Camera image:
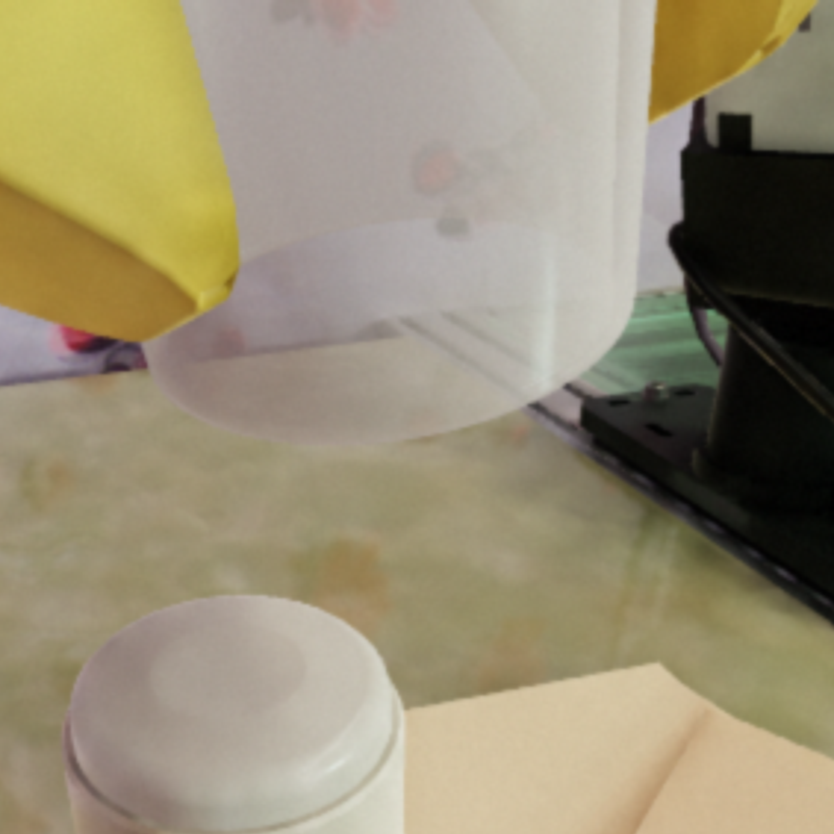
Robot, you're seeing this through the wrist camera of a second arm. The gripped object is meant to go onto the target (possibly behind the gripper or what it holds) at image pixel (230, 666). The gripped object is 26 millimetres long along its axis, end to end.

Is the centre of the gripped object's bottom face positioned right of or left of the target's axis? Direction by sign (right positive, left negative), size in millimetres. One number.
9.1

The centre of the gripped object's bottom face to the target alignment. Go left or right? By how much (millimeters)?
9.1 mm left

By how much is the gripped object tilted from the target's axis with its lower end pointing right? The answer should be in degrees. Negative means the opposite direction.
8

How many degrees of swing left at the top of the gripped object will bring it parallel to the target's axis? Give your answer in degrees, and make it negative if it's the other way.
-8

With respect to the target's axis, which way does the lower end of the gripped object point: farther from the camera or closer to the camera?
farther

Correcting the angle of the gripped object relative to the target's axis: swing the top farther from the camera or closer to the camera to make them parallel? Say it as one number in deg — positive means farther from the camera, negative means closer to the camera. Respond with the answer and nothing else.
11

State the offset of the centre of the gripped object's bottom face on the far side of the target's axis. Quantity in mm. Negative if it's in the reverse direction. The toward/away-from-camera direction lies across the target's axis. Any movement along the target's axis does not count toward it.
1.0

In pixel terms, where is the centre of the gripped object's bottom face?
[379, 312]

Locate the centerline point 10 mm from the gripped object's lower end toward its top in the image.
[356, 121]

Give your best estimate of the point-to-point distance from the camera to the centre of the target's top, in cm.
6.3 cm

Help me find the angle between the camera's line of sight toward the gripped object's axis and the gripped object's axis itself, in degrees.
63

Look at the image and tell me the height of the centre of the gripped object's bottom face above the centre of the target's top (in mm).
22.3

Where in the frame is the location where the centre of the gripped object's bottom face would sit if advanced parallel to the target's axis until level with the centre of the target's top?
[372, 655]

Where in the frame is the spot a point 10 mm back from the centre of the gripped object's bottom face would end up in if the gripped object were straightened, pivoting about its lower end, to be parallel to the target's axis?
[383, 109]

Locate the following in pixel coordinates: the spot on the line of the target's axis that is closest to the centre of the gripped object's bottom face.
[208, 323]
